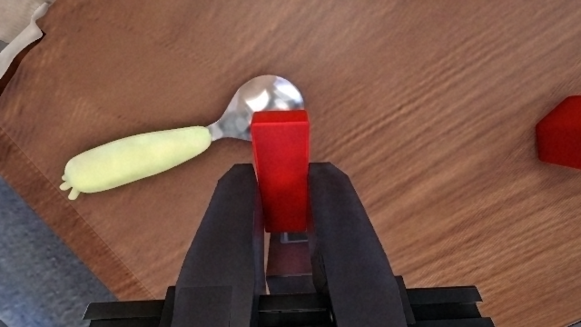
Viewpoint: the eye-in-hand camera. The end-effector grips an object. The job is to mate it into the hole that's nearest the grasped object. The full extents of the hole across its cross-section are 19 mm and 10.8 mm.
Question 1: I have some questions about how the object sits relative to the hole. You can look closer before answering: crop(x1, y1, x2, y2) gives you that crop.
crop(170, 90, 400, 320)
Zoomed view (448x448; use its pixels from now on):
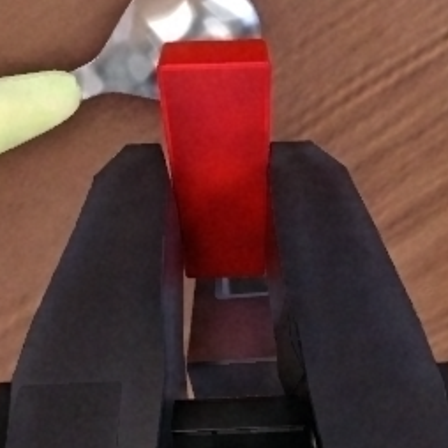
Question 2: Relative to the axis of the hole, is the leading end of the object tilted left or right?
Left
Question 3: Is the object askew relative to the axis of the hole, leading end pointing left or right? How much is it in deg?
5 degrees left
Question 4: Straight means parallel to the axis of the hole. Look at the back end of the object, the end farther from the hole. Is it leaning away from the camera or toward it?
Toward it
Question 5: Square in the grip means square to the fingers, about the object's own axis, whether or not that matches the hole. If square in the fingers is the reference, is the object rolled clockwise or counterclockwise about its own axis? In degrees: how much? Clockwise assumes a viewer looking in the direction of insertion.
1 degree clockwise
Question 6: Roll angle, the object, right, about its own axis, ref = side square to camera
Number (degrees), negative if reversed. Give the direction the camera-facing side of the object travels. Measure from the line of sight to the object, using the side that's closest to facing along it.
-2
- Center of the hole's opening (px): x=266, y=272
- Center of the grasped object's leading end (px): x=225, y=262
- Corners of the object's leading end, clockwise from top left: x=187, y=247, x=263, y=245, x=266, y=278, x=184, y=280
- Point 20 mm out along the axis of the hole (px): x=258, y=198
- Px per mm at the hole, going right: 4.6
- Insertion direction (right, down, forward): [0.11, 0.86, 0.50]
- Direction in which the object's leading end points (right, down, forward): [0.02, 0.80, 0.60]
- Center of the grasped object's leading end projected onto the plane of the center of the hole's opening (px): x=227, y=274
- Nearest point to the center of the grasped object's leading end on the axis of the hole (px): x=265, y=259
